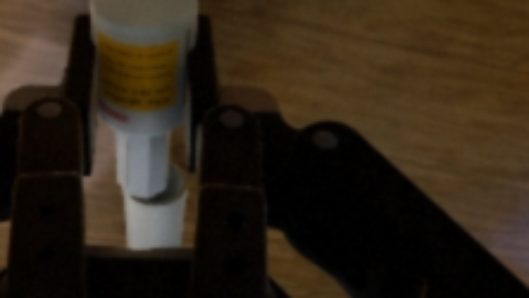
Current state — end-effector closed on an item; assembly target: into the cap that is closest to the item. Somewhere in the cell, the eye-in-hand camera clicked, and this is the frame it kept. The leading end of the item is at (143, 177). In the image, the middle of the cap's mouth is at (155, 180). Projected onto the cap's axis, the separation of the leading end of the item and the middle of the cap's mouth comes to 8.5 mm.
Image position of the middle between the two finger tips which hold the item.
(144, 42)

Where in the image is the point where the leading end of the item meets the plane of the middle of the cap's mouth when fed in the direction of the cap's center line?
(143, 198)

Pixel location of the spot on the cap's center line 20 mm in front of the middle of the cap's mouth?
(156, 130)

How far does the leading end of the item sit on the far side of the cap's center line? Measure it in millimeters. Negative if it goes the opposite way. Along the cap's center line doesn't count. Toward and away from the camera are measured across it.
-7

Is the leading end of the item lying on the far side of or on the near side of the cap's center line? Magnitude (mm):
7 mm to the near side

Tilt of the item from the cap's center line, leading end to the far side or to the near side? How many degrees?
5° to the far side

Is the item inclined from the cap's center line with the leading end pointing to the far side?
Yes
